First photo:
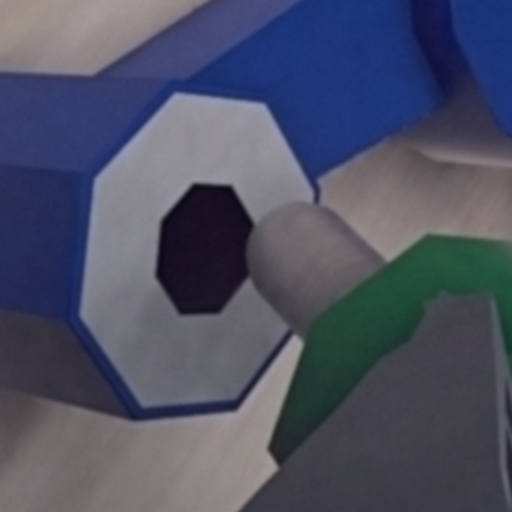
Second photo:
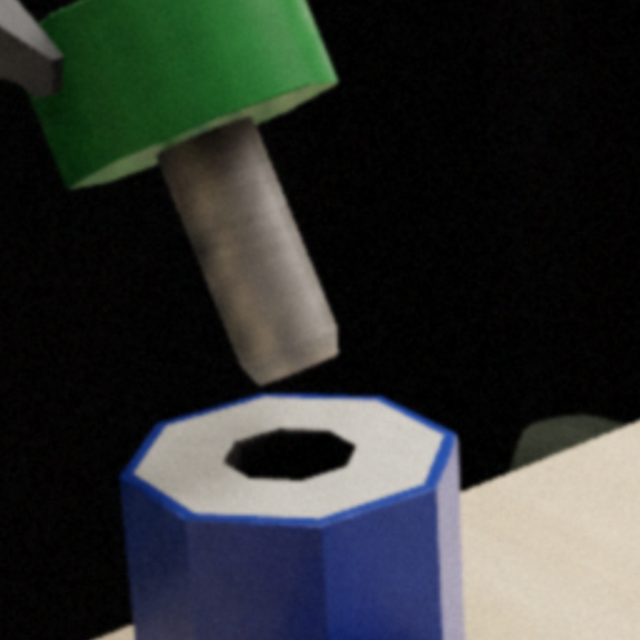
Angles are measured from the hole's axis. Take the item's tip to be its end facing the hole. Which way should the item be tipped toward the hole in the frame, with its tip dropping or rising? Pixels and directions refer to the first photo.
dropping
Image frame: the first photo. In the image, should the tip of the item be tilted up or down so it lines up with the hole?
down
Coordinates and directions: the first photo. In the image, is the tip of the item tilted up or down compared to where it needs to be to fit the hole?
up
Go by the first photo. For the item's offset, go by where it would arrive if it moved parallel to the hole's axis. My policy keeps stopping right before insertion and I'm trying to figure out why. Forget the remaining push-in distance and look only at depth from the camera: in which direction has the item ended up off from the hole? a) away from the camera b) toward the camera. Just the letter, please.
a
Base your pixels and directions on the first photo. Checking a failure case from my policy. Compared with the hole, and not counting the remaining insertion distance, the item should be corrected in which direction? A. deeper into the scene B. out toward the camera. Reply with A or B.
B
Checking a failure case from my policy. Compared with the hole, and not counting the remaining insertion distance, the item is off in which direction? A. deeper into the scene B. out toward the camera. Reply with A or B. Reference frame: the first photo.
A
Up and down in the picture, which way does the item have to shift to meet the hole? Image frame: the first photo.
Down
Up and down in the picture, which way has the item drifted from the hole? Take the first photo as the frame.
Up
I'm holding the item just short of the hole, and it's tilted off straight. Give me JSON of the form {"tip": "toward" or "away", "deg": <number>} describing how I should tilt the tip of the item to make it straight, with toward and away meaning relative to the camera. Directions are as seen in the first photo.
{"tip": "toward", "deg": 13}
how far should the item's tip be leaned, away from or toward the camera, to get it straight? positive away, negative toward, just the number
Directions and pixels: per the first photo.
-13°
